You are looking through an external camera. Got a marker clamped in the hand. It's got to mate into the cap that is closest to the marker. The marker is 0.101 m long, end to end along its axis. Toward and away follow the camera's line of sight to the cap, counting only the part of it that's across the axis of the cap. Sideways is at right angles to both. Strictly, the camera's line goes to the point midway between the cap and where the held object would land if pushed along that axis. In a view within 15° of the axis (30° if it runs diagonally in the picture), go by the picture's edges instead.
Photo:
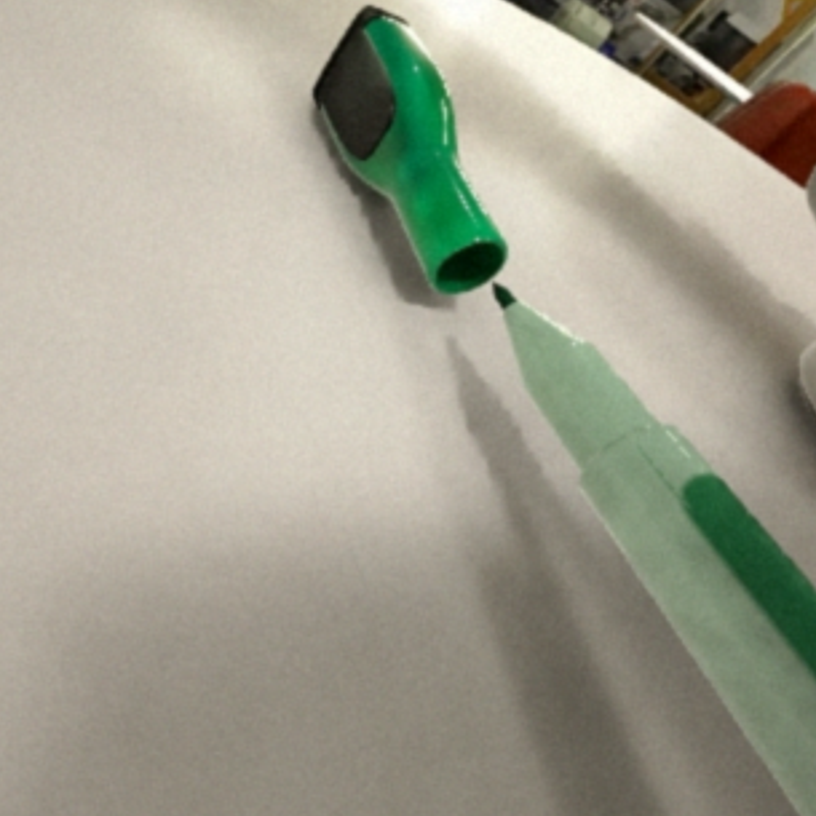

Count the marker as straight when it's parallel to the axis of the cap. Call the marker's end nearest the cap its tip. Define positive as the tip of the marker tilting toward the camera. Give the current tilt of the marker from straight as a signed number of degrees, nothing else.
-5
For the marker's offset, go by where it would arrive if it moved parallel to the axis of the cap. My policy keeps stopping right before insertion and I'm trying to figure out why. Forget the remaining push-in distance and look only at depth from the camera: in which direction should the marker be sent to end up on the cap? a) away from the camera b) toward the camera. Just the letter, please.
a
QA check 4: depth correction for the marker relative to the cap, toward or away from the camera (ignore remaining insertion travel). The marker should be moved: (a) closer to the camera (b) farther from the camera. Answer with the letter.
b
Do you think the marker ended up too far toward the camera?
Yes
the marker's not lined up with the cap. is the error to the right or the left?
to the right
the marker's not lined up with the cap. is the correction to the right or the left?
to the left
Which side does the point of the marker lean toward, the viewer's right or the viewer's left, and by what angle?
The viewer's left, 7°
